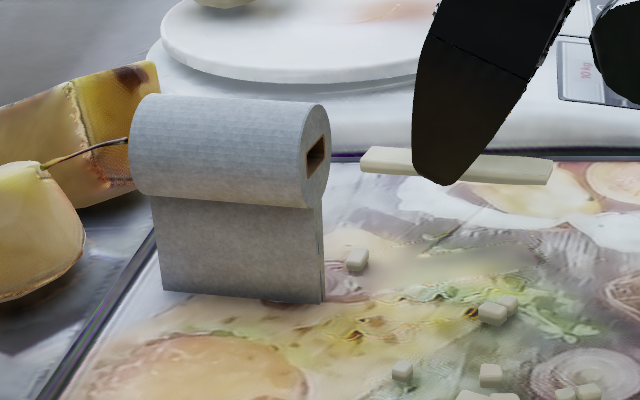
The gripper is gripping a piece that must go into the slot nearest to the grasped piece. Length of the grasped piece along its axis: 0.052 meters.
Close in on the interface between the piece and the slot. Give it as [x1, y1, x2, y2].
[290, 0, 530, 240]
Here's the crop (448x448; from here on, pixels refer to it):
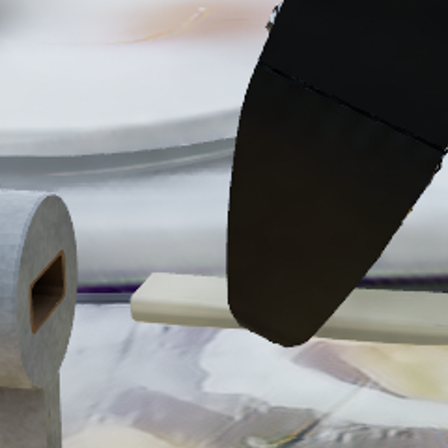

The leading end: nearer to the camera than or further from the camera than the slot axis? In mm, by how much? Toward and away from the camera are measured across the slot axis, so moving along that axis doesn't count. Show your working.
Leading end at (139, 296), slot at (48, 291)
Gap along the axis ≈ 14.0 mm
Pushed straight in, it lands at (51, 289)
Its miss has a component of 3.3 px further from the camera
Scale that way ≈ 2.04 px/mm
Offset = 3.3 / 2.04 = 1.6 mm
Answer: further, 1.6 mm

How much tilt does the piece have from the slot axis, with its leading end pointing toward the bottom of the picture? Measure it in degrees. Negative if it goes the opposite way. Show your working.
Leading end at (139, 296)
30 mm back along its center line: (335, 312)
If it were straight, that would be at (336, 310)
The difference has a component of 1.7 px toward the bottom of the picture
At about 6.83 px/mm, that's 1.7 / 6.83 = 0.2 mm
Its tail end leans asin(0.2 / 30) = 0° that way
Answer: 0

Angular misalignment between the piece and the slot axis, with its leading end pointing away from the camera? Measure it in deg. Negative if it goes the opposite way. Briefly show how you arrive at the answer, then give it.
If it were straight, the piece would be seen about 74° from end-on
It's seen about 73° from end-on
Its tail end leans 74 - 73 = 1° nearer to the camera, so its leading end points further from the camera
Answer: 1
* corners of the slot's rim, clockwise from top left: (61, 251), (64, 294), (34, 331), (31, 287)
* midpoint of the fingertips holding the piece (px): (274, 318)
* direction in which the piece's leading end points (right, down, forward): [-0.95, -0.09, 0.31]
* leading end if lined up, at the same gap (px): (136, 297)
